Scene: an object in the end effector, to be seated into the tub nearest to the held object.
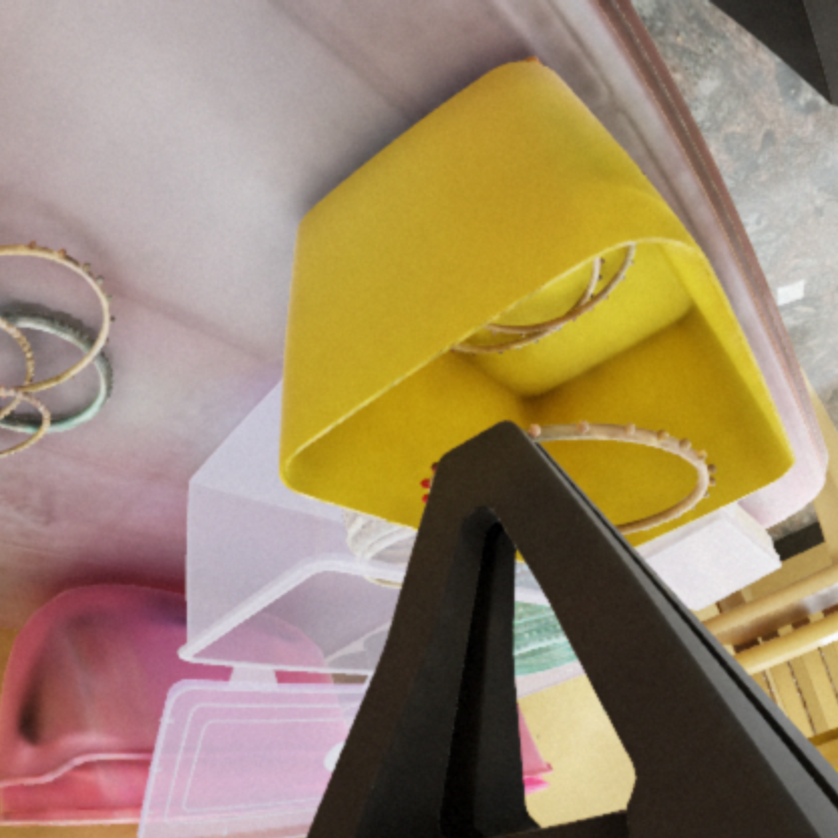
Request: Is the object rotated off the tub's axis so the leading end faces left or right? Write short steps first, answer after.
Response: Leading end at (568, 488)
10 mm back along its center line: (571, 536)
If it were straight, that would be at (583, 534)
The difference has a component of 12.2 px left
At about 5.22 px/mm, that's 12.2 / 5.22 = 2.3 mm
Its rear end leans asin(2.3 / 10) = 13° that way, so its leading end points right
=> Right
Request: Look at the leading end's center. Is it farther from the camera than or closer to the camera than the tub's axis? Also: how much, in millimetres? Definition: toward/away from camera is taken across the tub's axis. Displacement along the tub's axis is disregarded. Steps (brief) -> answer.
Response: Leading end at (568, 488), tub at (601, 472)
Gap along the axis ≈ 7.9 mm
Pushed straight in, it lands at (557, 454)
Its miss has a component of 31.7 px closer to the camera
Scale that way ≈ 1.97 px/mm
Offset = 31.7 / 1.97 = 16.1 mm
=> Closer, 16.1 mm
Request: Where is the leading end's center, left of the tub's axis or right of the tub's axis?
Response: Left
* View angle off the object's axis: 68°
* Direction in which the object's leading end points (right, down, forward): [-0.03, -0.92, 0.39]
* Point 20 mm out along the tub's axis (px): (630, 553)
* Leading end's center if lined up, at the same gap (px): (612, 503)
